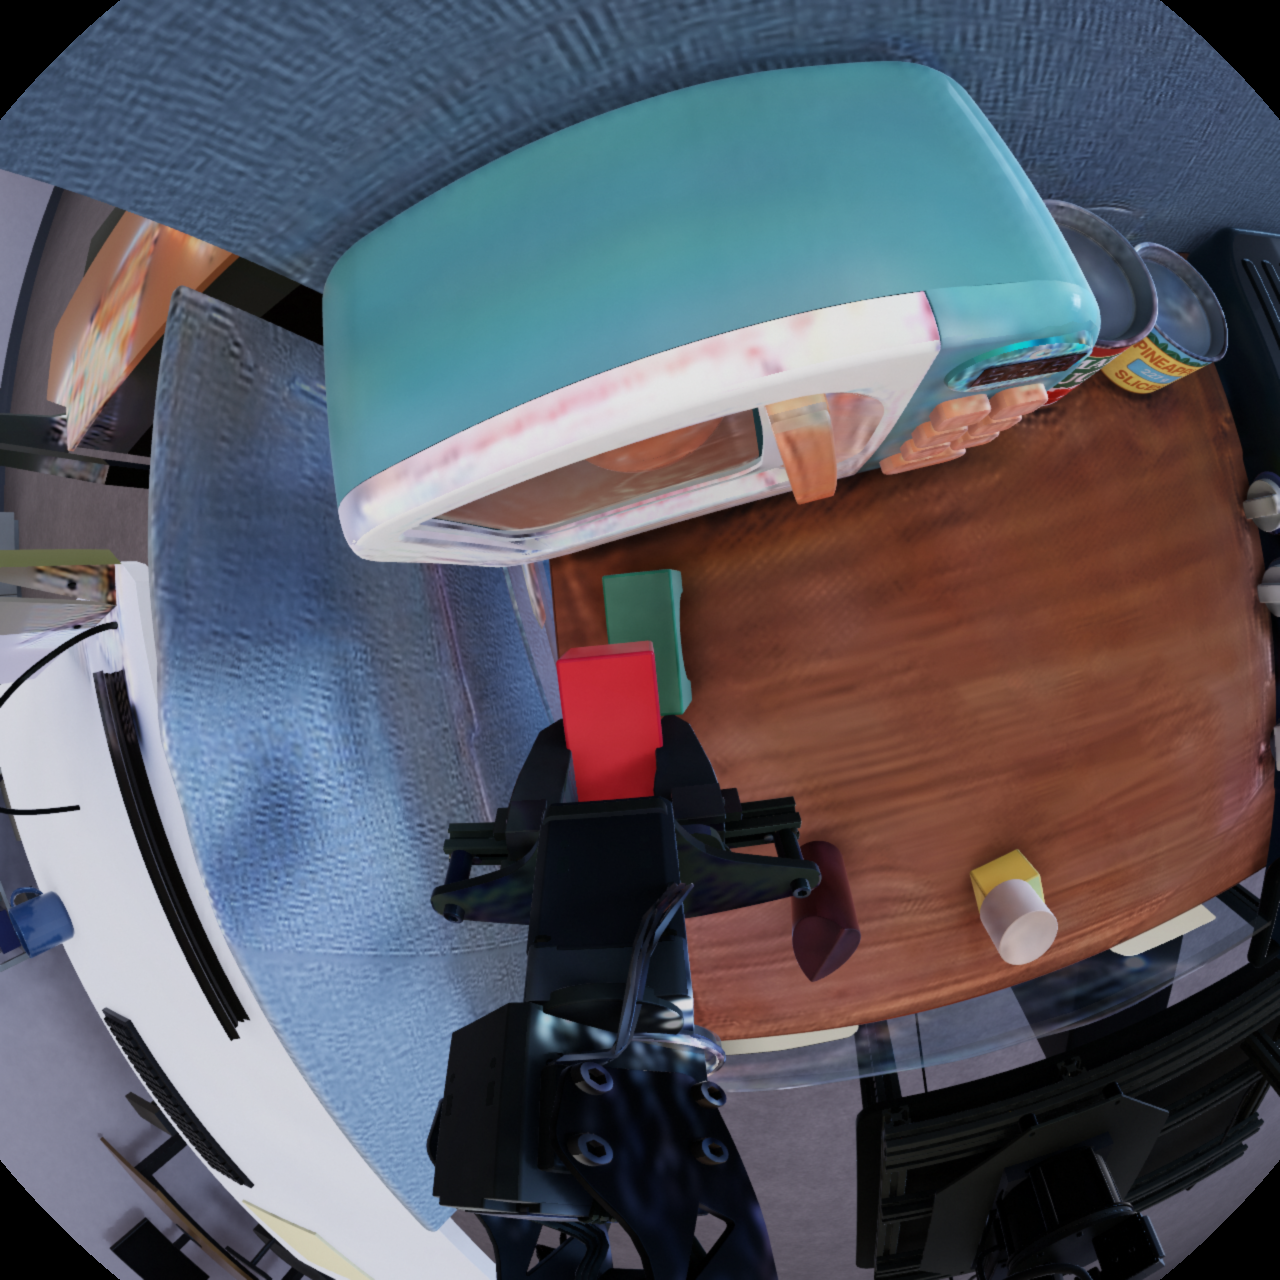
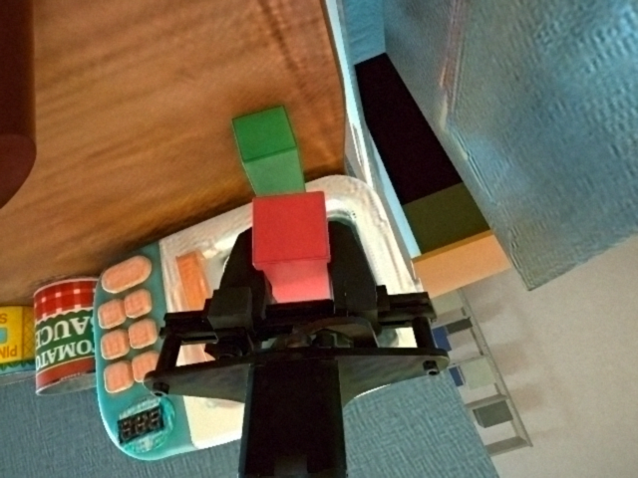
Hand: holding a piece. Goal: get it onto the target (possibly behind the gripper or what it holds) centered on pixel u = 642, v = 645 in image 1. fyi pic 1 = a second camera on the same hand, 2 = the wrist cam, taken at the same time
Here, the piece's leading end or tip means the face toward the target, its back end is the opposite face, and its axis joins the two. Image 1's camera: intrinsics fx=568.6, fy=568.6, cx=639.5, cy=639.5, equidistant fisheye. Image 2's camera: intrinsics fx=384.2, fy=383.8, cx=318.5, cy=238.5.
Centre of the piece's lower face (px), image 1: [618, 727]
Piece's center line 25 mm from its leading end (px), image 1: [615, 747]
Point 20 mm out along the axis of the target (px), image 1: [630, 650]
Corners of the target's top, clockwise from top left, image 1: [600, 575], [671, 567], [684, 715], [614, 719]
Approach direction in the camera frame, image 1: [0.22, -0.09, 0.97]
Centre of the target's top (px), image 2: [279, 185]
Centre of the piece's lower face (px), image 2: [296, 224]
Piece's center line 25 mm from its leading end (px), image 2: [299, 274]
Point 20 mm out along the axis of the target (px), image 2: [288, 215]
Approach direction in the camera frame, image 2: [-0.28, -0.89, 0.37]
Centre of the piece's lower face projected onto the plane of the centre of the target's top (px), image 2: [276, 159]
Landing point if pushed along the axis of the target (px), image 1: [641, 705]
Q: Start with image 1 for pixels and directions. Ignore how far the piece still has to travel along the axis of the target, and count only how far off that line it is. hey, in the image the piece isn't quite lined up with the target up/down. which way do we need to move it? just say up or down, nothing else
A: up
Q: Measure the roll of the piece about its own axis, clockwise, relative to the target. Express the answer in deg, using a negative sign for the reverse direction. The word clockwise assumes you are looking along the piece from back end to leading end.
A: 0
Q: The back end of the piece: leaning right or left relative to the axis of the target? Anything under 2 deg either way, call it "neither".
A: Right
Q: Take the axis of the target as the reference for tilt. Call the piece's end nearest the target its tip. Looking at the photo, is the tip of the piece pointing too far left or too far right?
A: It's pointing too far left.
